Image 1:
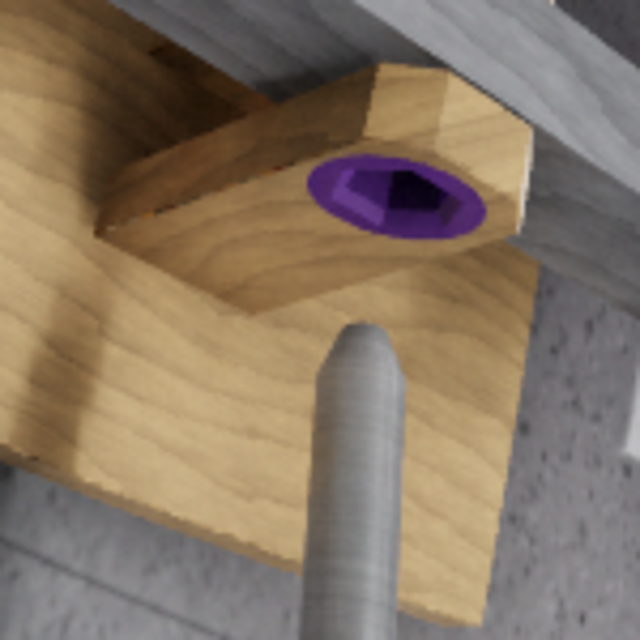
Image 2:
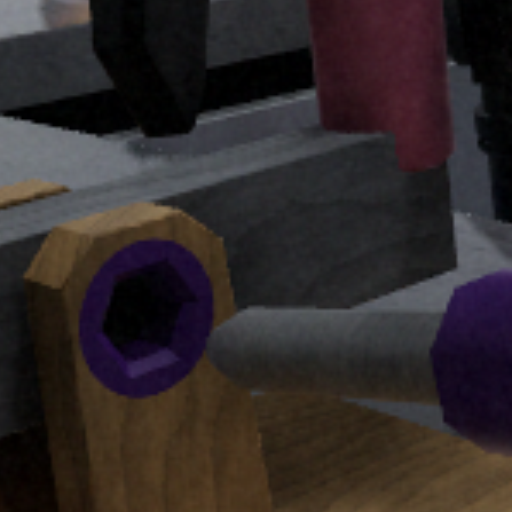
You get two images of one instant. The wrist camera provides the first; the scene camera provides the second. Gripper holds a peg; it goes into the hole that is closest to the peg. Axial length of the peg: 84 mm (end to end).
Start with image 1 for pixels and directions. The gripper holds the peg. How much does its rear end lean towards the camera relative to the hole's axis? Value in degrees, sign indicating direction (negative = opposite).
4
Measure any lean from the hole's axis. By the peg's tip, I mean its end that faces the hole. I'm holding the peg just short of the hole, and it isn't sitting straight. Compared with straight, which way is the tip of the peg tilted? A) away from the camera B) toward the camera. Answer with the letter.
A
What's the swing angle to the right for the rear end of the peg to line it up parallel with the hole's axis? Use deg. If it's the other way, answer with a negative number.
-8
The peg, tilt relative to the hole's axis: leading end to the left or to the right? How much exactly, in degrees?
left, 8°
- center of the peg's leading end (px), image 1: (363, 329)
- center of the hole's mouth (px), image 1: (396, 197)
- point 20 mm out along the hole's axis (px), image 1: (354, 398)
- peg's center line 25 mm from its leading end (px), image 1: (349, 600)
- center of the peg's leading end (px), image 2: (221, 347)
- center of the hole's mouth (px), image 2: (147, 318)
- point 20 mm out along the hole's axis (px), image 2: (262, 354)
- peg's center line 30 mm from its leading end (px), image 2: (435, 357)
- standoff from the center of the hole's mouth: 13.4 mm
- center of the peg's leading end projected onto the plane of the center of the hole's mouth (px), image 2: (146, 323)
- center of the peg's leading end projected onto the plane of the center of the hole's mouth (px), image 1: (391, 197)
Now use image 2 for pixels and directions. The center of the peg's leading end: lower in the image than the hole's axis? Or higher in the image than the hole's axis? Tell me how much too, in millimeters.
lower, 0.6 mm
